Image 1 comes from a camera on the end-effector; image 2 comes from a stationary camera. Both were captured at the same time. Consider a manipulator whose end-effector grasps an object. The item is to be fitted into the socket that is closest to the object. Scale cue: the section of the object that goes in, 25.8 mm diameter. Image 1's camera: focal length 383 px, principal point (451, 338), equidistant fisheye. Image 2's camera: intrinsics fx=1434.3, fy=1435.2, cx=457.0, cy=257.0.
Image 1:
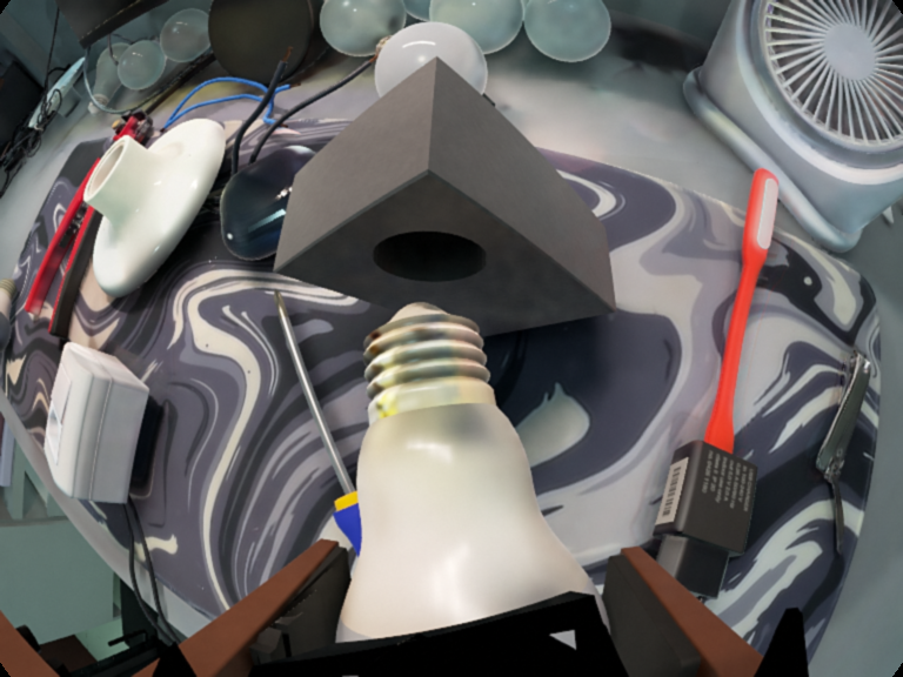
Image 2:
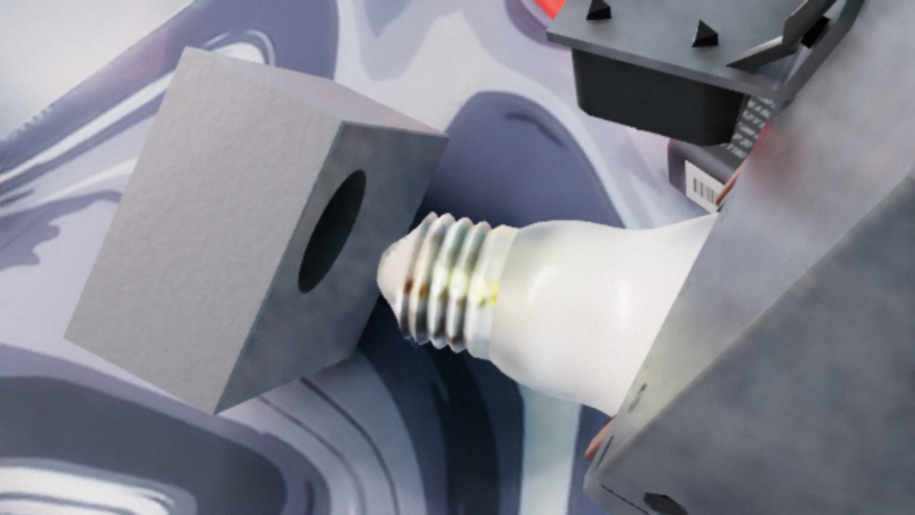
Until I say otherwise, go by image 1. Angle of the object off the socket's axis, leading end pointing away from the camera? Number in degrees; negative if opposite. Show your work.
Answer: If it were straight, the object would be seen about 72° from end-on
It's seen about 63° from end-on
Its back end leans 72 - 63 = 9° towards the camera, so its leading end points away from the camera
So: 9
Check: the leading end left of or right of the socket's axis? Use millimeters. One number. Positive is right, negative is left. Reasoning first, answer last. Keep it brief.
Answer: Leading end at (417, 309), socket at (429, 259)
Gap along the axis ≈ 12.4 mm
Pushed straight in, it lands at (419, 259)
Its miss has a component of 9.9 px left
Scale that way ≈ 4.28 px/mm
Offset = 9.9 / 4.28 = 2.3 mm
So: -2.3
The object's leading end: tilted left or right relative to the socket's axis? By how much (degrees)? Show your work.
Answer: Leading end at (417, 309)
50 mm back along its center line: (454, 543)
If it were straight, that would be at (410, 538)
The difference has a component of 42.4 px right
At about 4.96 px/mm, that's 42.4 / 4.96 = 8.5 mm
Its back end leans asin(8.5 / 50) = 10° that way, so its leading end points left
So: 10° left
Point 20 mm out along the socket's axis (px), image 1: (426, 343)
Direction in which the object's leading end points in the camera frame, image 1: [-0.16, -0.91, 0.37]
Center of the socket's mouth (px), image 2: (332, 231)
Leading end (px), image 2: (382, 267)
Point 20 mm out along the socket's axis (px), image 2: (422, 275)
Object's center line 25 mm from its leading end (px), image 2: (507, 295)
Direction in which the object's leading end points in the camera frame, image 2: [-0.96, -0.21, 0.18]
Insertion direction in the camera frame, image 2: [-0.89, -0.43, 0.16]
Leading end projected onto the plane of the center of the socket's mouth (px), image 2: (326, 240)
